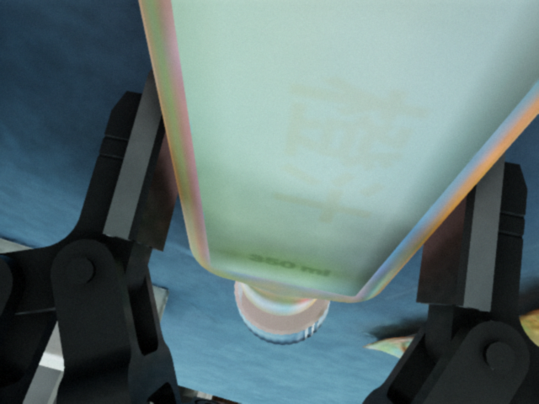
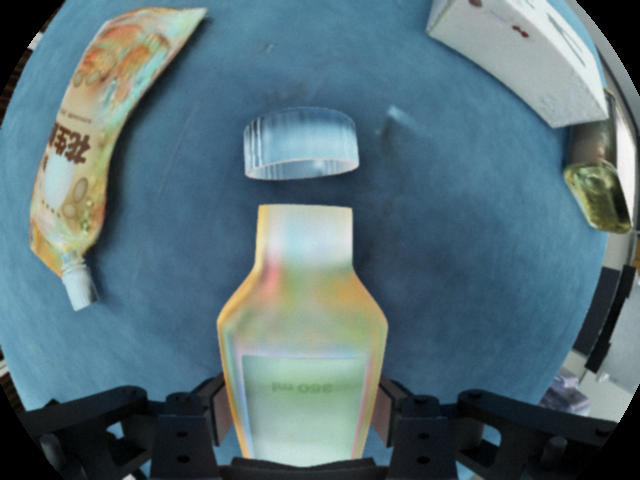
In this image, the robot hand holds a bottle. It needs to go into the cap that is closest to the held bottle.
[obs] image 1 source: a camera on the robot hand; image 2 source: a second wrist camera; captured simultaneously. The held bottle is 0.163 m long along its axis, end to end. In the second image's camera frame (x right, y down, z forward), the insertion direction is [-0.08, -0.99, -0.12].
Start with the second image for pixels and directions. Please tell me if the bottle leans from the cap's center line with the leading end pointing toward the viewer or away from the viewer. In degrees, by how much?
Away, 1°
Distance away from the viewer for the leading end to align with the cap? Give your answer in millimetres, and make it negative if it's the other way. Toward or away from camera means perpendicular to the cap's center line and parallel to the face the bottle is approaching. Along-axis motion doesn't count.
0.1
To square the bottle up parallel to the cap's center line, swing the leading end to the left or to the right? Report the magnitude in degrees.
Left, 7°
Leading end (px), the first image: [281, 273]
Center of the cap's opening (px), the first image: [282, 286]
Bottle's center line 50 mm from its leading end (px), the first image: [297, 212]
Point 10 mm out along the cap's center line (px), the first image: [282, 276]
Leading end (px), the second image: [305, 207]
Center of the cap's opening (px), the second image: [302, 170]
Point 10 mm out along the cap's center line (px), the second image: [304, 198]
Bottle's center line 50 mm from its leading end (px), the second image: [302, 336]
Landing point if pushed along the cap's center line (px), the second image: [302, 170]
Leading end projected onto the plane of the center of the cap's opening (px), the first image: [282, 286]
